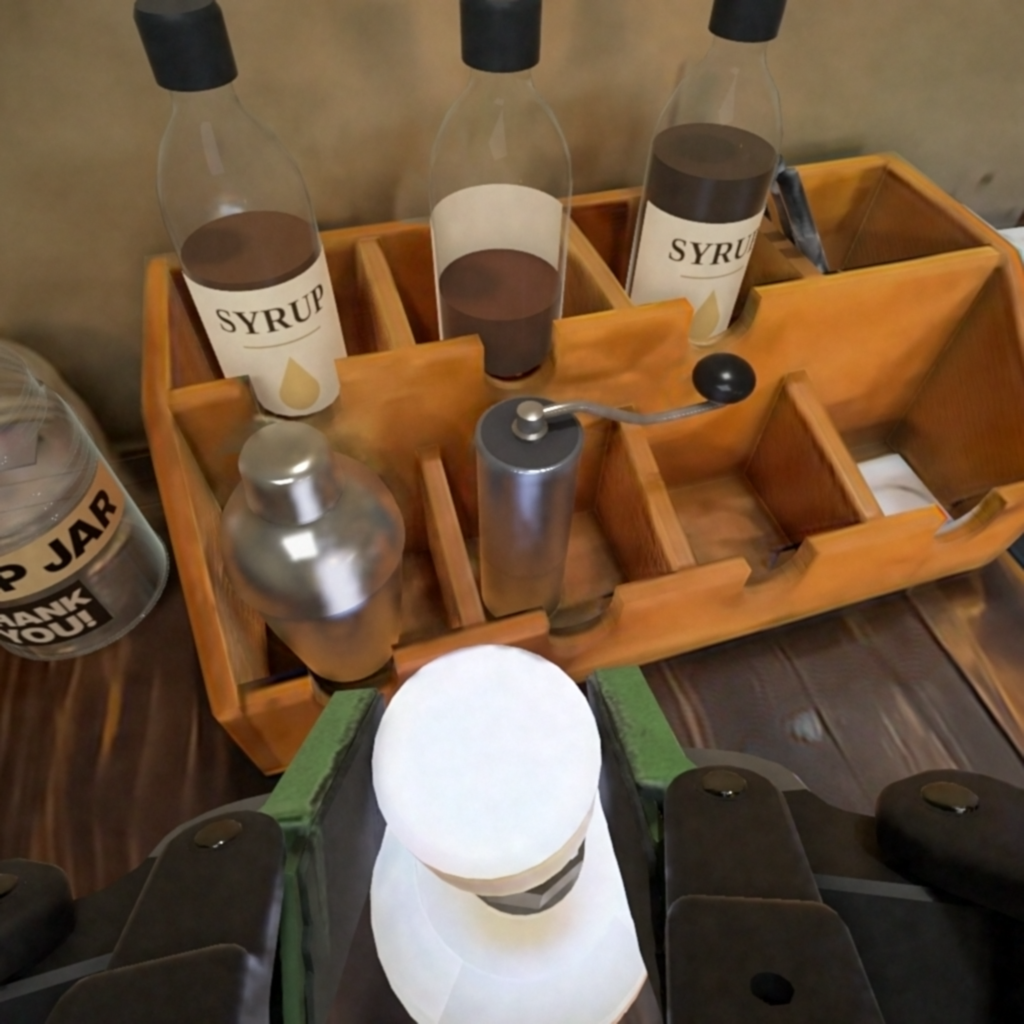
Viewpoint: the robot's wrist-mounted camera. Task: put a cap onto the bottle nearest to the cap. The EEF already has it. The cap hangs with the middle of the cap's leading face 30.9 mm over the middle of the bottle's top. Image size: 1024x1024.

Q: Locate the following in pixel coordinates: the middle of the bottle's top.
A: [523, 820]
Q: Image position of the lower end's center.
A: [496, 783]
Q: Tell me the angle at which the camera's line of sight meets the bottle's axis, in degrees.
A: 14°
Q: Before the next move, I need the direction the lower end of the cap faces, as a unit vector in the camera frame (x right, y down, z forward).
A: [0.06, 0.58, 0.81]
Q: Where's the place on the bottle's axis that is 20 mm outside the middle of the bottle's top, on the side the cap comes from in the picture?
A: [526, 792]
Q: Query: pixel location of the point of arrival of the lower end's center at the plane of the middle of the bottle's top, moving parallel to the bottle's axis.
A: [496, 829]
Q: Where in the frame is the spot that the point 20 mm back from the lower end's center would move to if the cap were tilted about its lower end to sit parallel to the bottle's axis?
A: [495, 741]
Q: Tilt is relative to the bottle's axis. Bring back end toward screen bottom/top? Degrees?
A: Toward screen top, 2°
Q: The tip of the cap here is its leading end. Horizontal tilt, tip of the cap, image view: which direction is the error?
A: Right
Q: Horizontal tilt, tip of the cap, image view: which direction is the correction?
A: Left
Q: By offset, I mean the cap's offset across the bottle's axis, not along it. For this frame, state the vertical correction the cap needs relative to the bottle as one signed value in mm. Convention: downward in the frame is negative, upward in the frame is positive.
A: +1.6 mm
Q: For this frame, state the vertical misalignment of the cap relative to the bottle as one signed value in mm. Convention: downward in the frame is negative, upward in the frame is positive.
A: -1.6 mm
